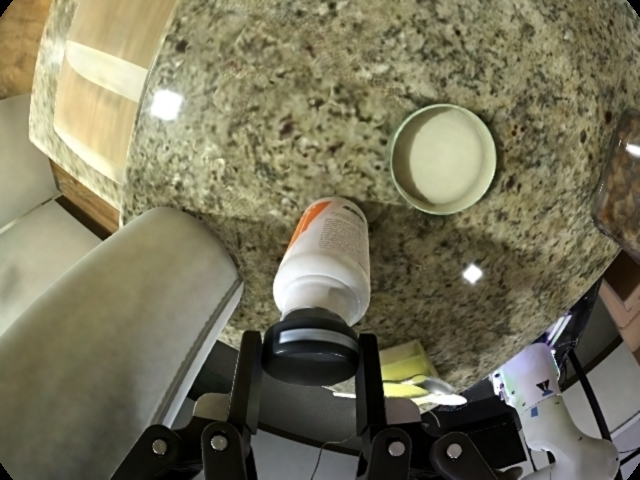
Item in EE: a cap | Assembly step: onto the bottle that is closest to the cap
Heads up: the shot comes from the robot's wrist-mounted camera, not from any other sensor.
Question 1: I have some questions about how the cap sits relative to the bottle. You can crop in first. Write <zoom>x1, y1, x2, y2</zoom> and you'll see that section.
<zoom>250, 250, 410, 410</zoom>
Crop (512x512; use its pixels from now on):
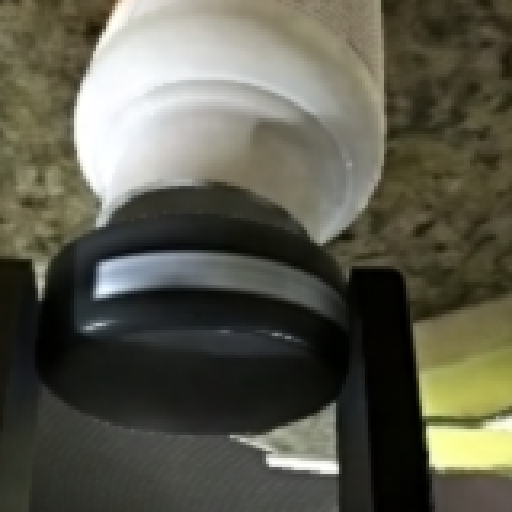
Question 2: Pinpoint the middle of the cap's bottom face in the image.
(195, 293)
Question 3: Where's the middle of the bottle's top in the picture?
(204, 260)
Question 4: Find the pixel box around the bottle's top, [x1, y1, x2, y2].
[93, 179, 317, 327]
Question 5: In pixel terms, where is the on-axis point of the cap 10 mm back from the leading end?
(194, 360)
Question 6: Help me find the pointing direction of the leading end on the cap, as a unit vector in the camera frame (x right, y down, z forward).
[0.00, -0.64, 0.77]
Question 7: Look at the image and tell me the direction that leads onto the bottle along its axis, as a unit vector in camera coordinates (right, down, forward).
[0.13, -0.49, 0.86]
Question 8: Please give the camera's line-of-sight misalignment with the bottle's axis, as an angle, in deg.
50
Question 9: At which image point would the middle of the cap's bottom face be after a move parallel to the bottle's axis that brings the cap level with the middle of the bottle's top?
(202, 258)
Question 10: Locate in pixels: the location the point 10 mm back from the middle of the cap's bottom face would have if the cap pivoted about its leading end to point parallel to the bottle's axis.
(183, 353)
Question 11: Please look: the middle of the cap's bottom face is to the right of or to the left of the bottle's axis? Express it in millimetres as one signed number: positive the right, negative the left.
-0.3
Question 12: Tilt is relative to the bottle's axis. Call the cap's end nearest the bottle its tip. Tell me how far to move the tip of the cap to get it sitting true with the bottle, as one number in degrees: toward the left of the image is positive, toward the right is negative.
-9°
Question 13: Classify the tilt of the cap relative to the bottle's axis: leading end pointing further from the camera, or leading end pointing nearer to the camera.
nearer
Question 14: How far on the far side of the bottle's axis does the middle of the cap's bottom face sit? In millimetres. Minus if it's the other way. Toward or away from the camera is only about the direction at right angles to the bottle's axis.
-0.3
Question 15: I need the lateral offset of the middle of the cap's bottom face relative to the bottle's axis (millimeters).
0.4
